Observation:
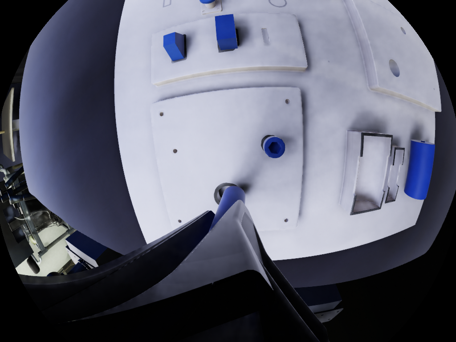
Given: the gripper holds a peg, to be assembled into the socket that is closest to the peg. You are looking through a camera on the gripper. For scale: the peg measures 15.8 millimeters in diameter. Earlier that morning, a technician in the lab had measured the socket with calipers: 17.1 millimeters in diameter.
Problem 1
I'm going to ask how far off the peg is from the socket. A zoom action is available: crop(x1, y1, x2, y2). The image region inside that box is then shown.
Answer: crop(180, 160, 280, 260)
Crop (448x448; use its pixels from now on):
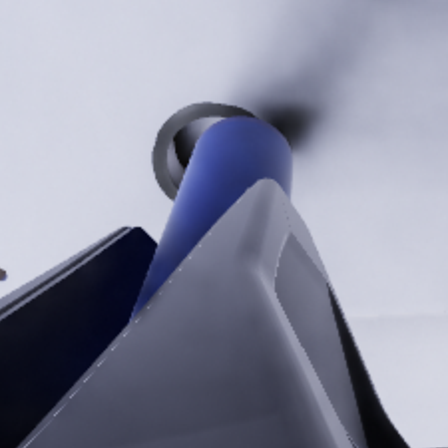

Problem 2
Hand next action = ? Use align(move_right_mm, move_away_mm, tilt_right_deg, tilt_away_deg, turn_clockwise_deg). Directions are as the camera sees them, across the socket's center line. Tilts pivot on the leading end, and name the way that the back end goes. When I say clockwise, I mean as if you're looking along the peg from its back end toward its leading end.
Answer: align(-4.1, 4.7, 1, 0, 0)

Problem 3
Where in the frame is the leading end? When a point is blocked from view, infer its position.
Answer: [243, 161]

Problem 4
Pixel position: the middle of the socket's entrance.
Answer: [216, 164]

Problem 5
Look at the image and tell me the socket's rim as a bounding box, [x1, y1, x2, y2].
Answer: [165, 117, 267, 208]

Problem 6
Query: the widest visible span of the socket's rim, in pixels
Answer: 102 px

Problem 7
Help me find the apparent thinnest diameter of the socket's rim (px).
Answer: 91 px

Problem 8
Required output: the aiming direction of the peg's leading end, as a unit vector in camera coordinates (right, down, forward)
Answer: [0.13, -0.28, 0.95]

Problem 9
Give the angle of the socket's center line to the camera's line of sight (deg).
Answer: 26°

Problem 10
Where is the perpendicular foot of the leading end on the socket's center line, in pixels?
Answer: [211, 181]

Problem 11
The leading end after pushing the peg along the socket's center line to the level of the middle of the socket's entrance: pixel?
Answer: [246, 145]
